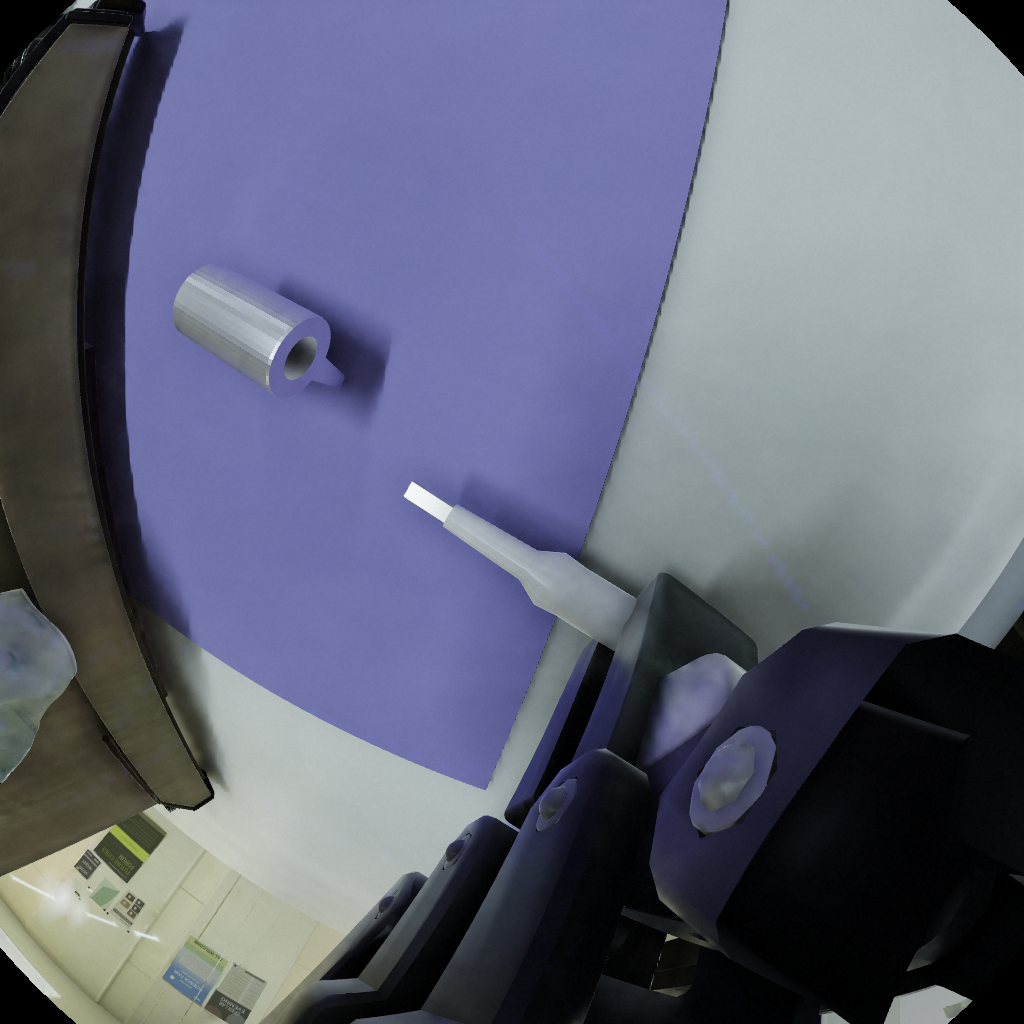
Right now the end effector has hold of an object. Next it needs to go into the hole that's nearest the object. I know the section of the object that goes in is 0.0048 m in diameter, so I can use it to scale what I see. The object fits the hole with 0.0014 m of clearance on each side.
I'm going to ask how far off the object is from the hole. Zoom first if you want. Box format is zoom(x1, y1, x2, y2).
zoom(140, 220, 600, 680)
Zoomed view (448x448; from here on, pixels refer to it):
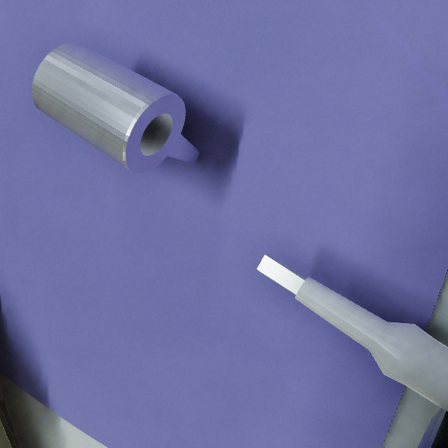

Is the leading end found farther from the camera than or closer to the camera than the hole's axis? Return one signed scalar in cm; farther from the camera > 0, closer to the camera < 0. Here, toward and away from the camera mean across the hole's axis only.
0.58

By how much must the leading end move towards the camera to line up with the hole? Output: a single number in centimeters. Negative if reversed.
0.58

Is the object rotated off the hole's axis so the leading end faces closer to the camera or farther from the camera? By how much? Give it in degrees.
1° farther

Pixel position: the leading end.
[261, 261]

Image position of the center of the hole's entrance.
[156, 134]

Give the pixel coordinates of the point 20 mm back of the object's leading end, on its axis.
[368, 329]

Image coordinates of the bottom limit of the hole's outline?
[143, 154]

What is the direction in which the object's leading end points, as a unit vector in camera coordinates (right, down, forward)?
[-0.84, -0.53, 0.02]

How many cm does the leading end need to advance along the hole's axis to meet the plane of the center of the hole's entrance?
2.52 cm

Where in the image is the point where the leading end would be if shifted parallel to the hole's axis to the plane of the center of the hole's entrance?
[145, 185]

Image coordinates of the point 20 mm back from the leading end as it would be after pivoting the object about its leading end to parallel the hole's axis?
[368, 328]
